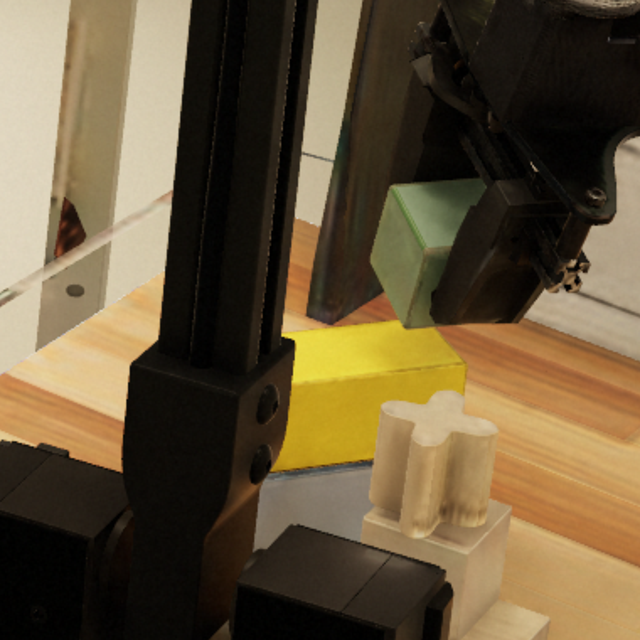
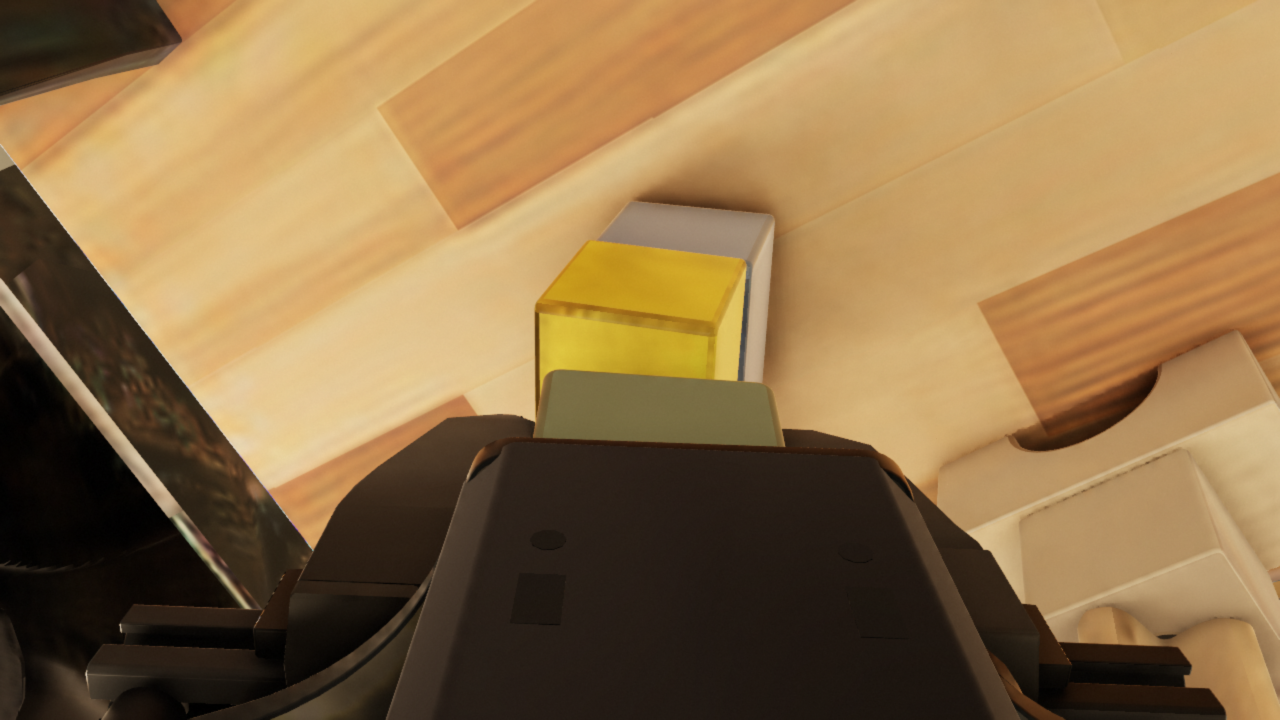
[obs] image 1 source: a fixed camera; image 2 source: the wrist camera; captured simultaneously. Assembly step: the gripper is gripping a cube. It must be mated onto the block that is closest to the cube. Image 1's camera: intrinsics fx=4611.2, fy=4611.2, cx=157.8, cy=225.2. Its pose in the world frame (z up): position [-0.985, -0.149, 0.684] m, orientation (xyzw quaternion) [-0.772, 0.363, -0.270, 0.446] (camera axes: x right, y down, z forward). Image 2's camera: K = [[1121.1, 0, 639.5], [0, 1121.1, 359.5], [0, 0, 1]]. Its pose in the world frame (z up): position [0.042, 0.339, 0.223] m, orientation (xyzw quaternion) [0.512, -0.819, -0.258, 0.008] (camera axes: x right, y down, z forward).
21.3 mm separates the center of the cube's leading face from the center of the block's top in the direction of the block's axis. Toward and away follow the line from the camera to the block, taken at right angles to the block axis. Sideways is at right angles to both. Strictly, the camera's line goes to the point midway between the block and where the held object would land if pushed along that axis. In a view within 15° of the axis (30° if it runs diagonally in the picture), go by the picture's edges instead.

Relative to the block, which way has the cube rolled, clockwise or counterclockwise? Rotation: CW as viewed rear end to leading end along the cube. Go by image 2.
clockwise
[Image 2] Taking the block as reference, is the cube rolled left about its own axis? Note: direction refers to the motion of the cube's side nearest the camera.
no
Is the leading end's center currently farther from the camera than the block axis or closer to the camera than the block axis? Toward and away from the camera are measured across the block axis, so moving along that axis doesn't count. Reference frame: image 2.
closer
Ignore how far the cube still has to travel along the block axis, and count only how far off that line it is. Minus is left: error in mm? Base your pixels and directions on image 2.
3 mm
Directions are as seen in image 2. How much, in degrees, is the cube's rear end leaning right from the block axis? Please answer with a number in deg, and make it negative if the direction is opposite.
14
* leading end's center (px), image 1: (434, 292)
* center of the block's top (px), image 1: (349, 350)
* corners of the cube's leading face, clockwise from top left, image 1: (367, 261), (464, 252), (501, 324), (403, 333)
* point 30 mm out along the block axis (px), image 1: (362, 254)
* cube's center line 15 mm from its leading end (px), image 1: (446, 252)
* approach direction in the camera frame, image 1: [-0.09, 0.88, 0.46]
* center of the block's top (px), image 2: (617, 486)
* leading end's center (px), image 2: (650, 467)
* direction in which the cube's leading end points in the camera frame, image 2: [0.01, -0.46, 0.89]
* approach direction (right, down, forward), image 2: [0.25, -0.43, 0.87]
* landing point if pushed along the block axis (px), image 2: (685, 395)
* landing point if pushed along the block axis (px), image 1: (425, 360)
